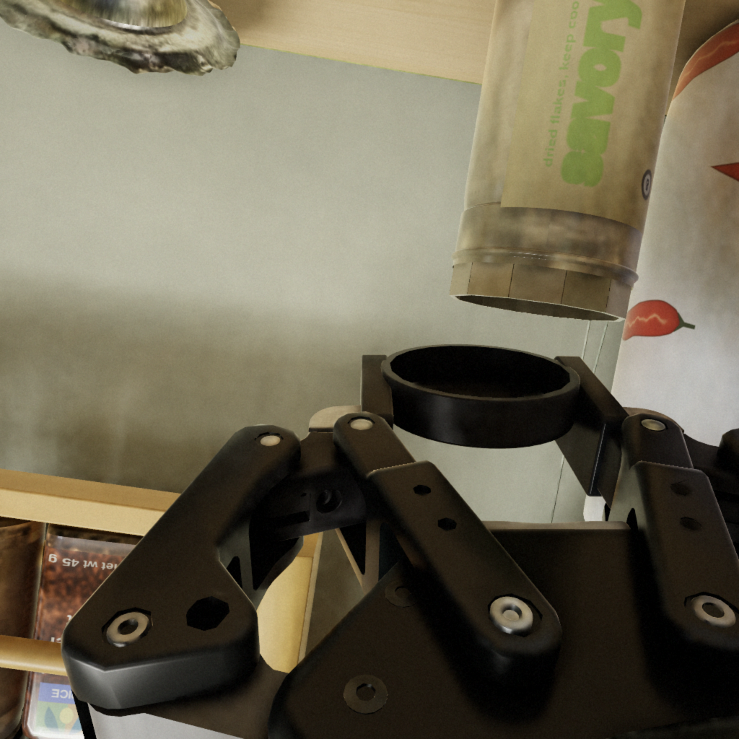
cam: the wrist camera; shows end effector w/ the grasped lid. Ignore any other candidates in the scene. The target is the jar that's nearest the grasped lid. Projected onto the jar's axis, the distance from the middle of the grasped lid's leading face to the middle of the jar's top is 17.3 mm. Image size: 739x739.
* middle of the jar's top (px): (534, 308)
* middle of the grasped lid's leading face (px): (478, 368)
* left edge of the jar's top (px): (449, 296)
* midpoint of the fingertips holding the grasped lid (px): (464, 383)
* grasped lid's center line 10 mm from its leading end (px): (475, 404)
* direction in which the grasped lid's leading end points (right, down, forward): [0.02, -0.96, -0.29]
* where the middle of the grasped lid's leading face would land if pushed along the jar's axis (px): (489, 301)
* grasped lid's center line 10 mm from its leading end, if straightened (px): (471, 406)
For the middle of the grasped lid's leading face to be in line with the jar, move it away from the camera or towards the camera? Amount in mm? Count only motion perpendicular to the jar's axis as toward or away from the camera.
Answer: Hard to tell from this view: probably between 7 mm towards and 5 mm away. I'd look again from closer, or from another side.
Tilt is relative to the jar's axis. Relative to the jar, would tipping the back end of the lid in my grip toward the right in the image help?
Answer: No
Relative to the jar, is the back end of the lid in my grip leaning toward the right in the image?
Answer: Yes
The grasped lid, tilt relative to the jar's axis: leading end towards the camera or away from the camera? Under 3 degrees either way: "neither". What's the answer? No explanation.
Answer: towards
